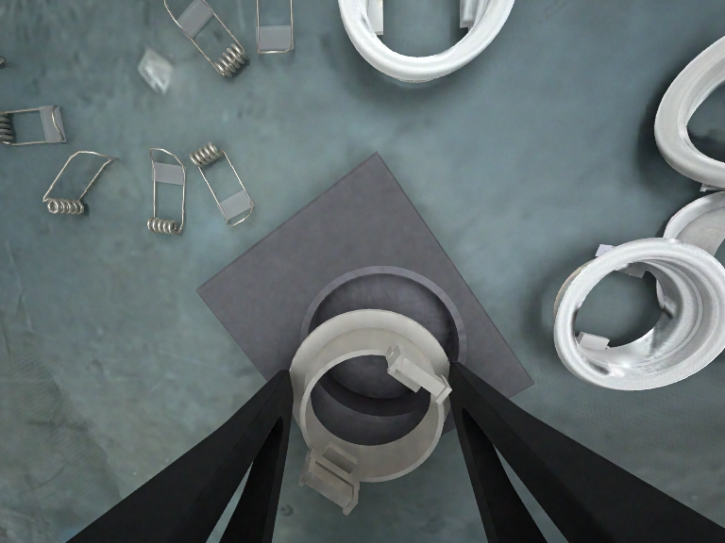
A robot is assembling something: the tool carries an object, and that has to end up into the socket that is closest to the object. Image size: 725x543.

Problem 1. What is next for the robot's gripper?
Swing the object's tail end 4° to the left, pivoting on its leading end. Move the object 3.6 mm to the right and 9.8 mm toward the viewer. Then push it straight in.
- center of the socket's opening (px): (381, 347)
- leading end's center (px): (370, 387)
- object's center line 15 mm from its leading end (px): (371, 412)
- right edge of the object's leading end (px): (451, 391)
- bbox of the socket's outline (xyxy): [307, 273, 458, 416]
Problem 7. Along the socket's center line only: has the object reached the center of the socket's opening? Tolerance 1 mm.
no
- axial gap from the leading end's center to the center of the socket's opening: 14.6 mm
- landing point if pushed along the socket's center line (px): (371, 368)
